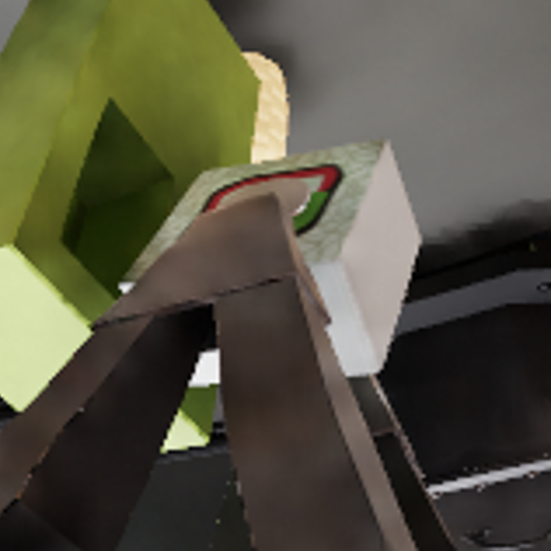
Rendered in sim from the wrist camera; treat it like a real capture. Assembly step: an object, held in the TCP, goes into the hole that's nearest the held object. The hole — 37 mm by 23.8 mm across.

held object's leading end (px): (185, 273)
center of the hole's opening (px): (123, 206)
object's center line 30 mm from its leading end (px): (349, 254)
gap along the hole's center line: 7.3 mm
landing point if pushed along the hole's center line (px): (149, 283)
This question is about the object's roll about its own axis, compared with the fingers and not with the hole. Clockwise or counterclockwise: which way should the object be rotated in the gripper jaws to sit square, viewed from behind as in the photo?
Counterclockwise
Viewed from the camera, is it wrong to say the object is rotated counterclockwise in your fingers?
Yes
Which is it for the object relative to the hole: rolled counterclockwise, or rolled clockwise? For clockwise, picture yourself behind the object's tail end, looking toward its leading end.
clockwise
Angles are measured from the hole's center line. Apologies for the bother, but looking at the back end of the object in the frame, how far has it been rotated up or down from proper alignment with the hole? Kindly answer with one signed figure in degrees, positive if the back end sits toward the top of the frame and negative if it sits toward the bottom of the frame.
-9°
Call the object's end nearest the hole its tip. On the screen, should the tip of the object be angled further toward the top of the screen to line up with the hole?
No
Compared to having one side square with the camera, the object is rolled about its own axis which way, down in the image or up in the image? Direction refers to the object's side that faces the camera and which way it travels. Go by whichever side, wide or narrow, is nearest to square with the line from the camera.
down
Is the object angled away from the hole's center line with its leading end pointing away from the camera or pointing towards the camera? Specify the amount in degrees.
away, 3°
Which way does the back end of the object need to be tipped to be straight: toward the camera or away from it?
The back end needs to be tipped away from the camera.
